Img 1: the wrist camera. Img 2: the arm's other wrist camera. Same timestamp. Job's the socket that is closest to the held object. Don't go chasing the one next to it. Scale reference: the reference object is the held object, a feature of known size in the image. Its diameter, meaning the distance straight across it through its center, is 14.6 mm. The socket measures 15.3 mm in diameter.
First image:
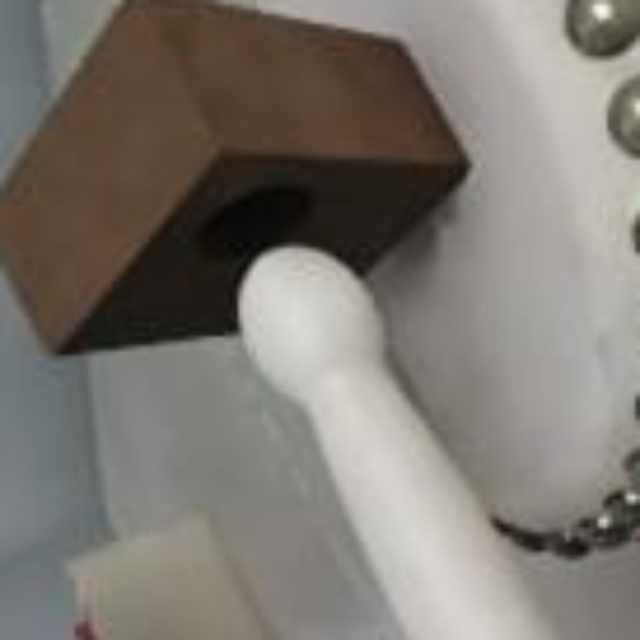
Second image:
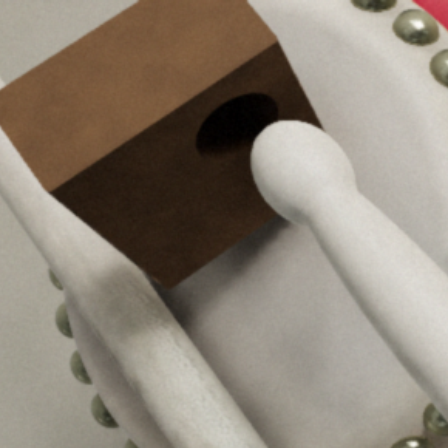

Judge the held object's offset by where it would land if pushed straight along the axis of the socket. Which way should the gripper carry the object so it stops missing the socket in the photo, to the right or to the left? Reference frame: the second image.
It should carry it to the left.
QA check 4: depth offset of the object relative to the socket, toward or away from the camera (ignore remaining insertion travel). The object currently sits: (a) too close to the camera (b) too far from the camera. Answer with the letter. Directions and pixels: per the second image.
a
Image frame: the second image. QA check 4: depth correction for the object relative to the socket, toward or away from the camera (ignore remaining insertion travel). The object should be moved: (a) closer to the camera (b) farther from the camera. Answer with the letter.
b
